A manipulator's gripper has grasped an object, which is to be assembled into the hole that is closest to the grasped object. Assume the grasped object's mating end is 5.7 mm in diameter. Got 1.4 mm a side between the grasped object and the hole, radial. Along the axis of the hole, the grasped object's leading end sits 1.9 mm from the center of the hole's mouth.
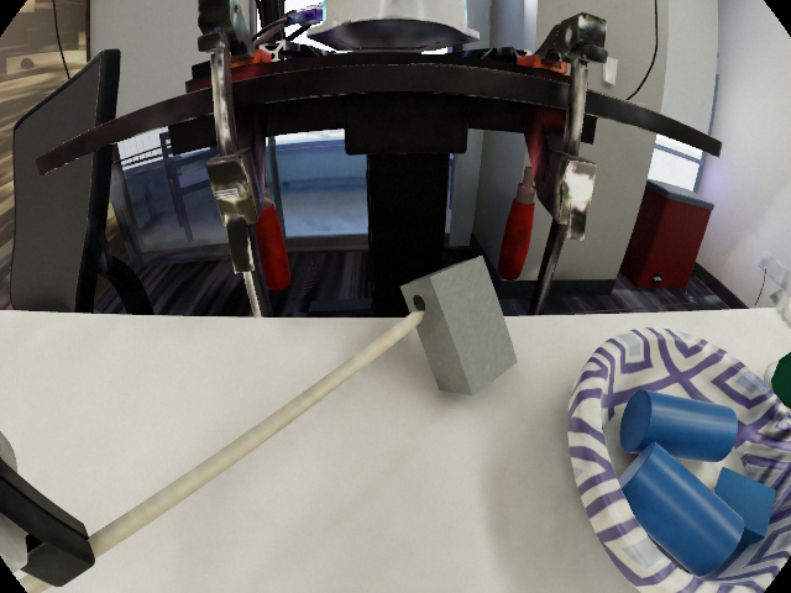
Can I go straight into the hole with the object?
No. Tilt the object's tail end 8.6° toward the top of the picture and 10.8° further from the camera, pivoting on its leading end. Shift the object 4 mm toward the top of the picture and 2 mm further from the camera. Then slide it straight in.

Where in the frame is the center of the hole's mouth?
(419, 303)

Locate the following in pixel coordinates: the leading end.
(422, 312)

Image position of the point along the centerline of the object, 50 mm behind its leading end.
(336, 377)

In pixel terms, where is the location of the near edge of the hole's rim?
(423, 301)

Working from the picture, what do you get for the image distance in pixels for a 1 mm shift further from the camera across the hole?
1.2

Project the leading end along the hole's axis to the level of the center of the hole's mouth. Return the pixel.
(425, 311)

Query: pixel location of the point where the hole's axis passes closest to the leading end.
(415, 305)
